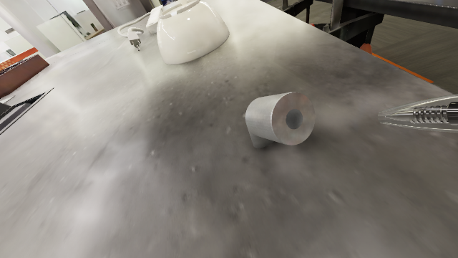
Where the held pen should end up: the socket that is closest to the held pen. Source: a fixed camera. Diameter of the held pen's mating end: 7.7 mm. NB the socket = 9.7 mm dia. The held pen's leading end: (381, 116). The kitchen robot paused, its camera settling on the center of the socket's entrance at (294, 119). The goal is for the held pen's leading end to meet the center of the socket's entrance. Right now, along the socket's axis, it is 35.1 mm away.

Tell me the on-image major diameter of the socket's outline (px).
21 px

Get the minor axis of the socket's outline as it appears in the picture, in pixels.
17 px

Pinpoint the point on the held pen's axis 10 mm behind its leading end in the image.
(440, 114)

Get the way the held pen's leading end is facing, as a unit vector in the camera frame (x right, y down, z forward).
[-0.36, -0.01, 0.93]

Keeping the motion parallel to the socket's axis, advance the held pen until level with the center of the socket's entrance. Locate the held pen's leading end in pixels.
(292, 114)

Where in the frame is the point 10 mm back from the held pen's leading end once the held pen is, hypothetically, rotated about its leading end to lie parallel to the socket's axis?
(438, 118)

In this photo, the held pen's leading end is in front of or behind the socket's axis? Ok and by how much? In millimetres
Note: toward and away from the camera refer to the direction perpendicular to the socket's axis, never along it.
In front, 1.2 mm

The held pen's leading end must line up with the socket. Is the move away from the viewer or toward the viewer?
Away

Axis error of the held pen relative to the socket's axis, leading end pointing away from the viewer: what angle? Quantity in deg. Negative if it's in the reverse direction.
-3

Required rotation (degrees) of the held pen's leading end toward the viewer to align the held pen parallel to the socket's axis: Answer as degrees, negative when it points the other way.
-3

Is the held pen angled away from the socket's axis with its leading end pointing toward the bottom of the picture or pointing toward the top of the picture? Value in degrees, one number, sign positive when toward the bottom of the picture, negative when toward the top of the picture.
5

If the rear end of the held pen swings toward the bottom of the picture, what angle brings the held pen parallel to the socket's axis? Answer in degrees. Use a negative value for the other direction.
5
